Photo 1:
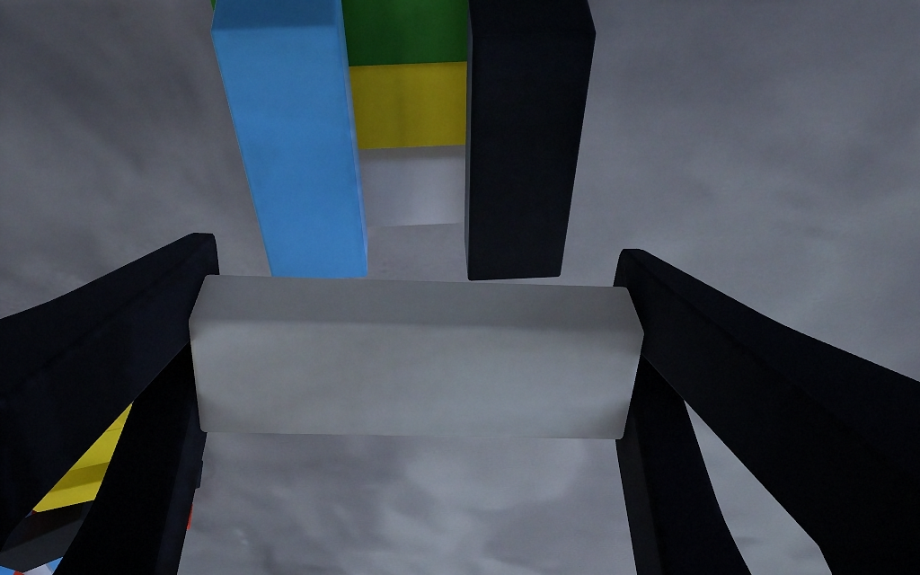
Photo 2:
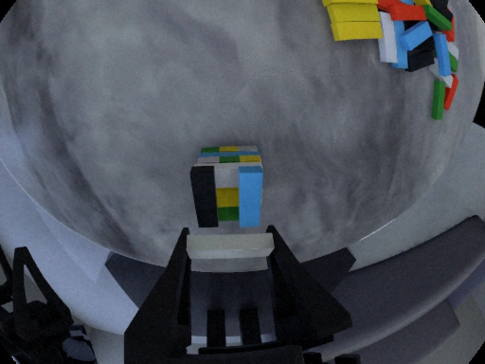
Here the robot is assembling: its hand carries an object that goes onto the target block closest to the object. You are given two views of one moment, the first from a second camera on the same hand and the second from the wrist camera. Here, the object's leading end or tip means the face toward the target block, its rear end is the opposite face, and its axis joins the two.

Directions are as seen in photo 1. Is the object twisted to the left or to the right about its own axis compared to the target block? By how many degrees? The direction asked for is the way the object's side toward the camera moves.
4° right
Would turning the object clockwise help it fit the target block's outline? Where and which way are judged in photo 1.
No.
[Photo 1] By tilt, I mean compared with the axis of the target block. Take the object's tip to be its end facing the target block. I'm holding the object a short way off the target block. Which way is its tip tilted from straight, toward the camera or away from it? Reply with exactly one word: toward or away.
away
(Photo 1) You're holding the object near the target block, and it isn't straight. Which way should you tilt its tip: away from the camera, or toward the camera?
toward
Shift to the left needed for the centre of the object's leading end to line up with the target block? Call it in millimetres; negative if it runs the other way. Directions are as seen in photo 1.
-0.3
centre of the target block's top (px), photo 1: (410, 109)
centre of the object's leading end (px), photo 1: (417, 334)
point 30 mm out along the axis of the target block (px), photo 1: (416, 257)
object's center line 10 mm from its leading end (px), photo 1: (417, 383)
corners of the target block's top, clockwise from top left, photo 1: (347, 66), (468, 63), (466, 147), (356, 151)
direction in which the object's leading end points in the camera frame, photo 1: [-0.05, -0.53, 0.85]
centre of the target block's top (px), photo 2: (227, 199)
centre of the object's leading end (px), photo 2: (229, 239)
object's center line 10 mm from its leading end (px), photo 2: (230, 254)
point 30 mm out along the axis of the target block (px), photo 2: (228, 225)
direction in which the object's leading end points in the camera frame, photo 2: [-0.08, -0.78, 0.62]
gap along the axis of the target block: 42.3 mm
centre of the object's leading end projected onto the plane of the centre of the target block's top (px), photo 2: (228, 198)
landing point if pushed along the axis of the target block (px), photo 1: (408, 110)
